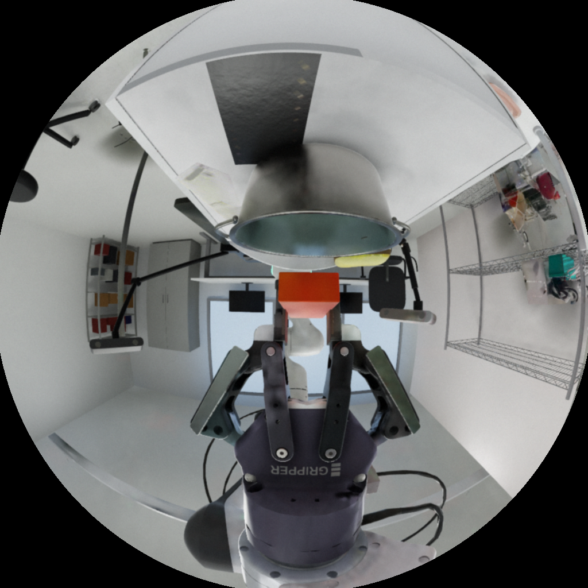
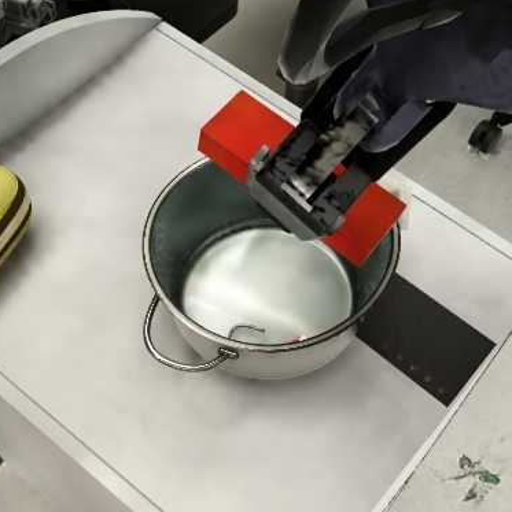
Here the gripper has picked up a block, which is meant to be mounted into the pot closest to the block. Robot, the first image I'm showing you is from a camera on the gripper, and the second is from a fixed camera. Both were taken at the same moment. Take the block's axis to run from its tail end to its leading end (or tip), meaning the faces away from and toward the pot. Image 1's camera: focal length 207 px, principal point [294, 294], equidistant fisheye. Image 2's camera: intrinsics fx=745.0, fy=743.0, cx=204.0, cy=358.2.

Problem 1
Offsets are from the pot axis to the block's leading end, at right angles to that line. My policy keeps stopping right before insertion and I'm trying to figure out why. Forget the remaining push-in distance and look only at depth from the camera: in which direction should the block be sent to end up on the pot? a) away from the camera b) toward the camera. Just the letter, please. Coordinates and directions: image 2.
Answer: b
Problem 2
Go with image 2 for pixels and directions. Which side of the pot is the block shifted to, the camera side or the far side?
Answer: The far side, 1.5 mm.
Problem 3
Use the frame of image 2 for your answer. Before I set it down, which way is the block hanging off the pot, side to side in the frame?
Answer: Right
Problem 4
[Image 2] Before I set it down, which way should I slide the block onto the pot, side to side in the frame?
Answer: Left
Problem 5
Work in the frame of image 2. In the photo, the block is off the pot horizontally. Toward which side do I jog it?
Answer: The left side
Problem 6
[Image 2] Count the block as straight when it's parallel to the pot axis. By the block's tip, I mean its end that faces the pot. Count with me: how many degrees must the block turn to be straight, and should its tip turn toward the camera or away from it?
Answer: 6 degrees, toward the camera.
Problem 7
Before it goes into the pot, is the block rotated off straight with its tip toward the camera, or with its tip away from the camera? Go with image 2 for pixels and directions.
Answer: It's rotated with its tip away from the camera.
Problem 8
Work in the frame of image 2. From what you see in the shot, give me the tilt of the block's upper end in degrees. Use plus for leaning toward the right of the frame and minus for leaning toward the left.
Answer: 9°
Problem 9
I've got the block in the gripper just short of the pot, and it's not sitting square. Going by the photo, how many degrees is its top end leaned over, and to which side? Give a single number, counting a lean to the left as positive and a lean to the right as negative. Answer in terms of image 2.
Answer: -9°
